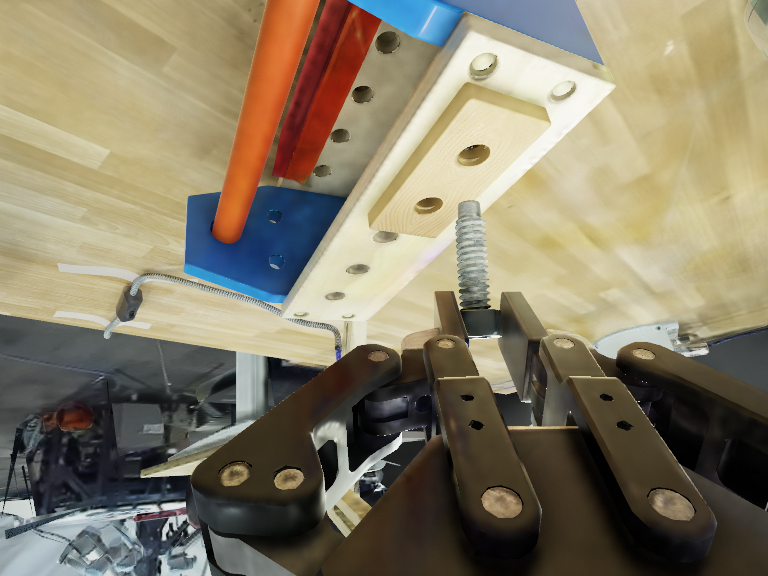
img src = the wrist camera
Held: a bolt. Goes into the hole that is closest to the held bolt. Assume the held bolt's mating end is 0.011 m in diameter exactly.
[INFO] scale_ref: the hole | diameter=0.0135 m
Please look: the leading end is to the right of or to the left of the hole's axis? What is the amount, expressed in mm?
Left, 6.5 mm
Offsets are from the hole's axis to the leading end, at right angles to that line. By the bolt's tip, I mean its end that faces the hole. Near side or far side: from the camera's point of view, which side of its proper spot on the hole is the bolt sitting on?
Near side
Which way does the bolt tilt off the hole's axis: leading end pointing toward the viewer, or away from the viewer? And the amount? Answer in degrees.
Toward, 12°
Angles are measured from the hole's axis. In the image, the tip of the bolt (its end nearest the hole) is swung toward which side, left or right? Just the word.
right
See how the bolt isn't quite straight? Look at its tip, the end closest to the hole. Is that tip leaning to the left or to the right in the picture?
Right
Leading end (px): (468, 203)
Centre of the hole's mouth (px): (474, 156)
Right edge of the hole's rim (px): (490, 151)
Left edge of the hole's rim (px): (457, 161)
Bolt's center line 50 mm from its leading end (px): (477, 335)
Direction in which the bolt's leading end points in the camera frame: [-0.03, -0.98, 0.17]
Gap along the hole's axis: 25.3 mm
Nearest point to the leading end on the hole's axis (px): (487, 207)
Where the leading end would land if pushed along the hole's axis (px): (455, 151)
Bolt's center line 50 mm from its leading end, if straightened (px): (499, 326)
